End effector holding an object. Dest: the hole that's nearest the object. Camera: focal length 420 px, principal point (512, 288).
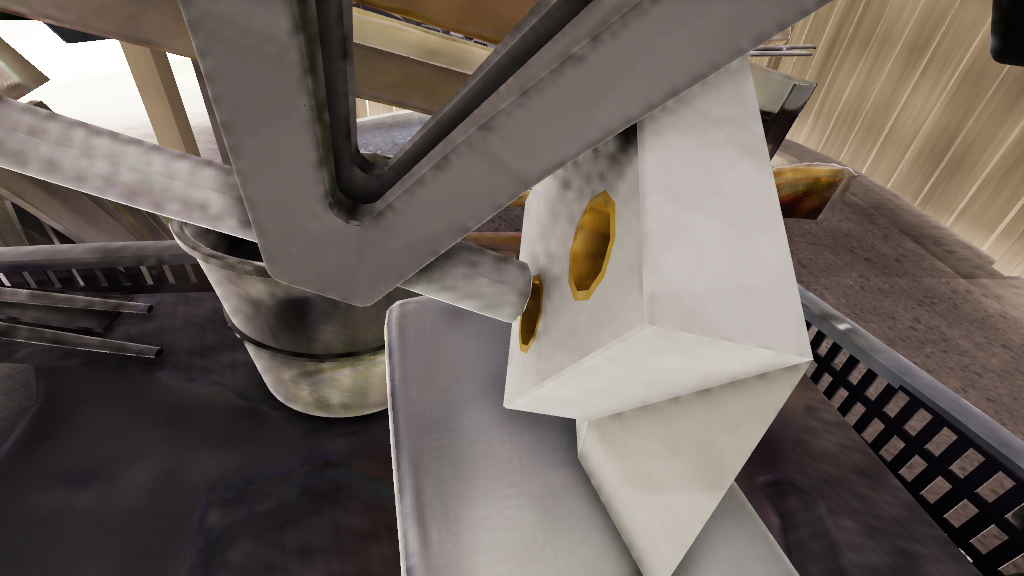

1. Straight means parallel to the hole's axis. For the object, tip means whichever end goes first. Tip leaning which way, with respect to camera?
Away from the camera.

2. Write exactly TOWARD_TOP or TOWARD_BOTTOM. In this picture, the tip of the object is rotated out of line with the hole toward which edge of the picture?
TOWARD_BOTTOM

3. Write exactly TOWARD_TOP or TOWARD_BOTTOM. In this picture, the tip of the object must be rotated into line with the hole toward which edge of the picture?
TOWARD_TOP

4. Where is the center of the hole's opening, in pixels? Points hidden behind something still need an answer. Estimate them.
(530, 312)

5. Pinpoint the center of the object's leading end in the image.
(519, 293)

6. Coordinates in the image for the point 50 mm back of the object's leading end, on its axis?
(198, 188)

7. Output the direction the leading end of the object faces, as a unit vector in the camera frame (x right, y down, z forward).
[0.89, 0.29, 0.35]

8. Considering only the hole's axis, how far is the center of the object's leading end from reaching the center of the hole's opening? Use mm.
3.1 mm

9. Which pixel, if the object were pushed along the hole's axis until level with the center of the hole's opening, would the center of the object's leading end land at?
(535, 296)

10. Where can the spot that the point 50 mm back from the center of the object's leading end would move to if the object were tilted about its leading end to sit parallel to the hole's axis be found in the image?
(212, 228)

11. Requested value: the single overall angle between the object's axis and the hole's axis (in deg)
11 deg
